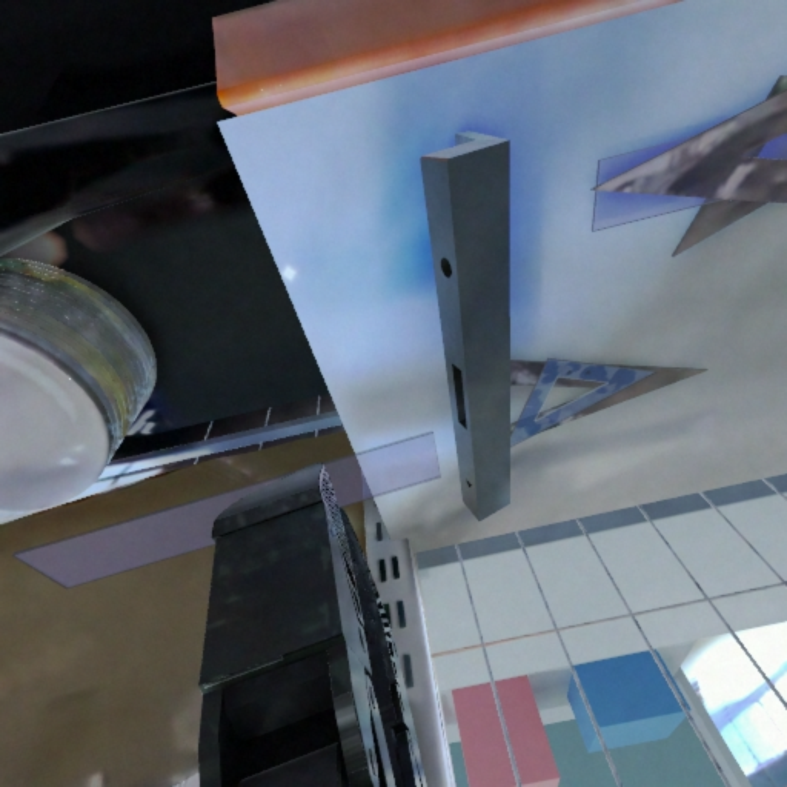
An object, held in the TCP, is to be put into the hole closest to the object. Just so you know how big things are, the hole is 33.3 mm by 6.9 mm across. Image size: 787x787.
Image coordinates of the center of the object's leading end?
(436, 455)
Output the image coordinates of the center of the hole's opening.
(459, 398)
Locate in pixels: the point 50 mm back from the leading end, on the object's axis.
(317, 490)
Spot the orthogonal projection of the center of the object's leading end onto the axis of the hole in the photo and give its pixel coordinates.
(416, 419)
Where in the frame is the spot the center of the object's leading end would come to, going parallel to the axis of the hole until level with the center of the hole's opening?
(480, 433)
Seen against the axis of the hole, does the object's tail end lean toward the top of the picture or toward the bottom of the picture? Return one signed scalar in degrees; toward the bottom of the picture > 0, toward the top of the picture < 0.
-10
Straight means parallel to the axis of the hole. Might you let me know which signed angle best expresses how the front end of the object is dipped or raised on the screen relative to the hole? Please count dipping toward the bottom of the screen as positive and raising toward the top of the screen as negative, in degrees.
+10°
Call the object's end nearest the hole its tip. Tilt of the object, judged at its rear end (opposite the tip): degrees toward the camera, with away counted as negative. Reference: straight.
-10°
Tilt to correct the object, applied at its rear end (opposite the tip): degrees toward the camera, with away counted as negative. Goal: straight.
10°
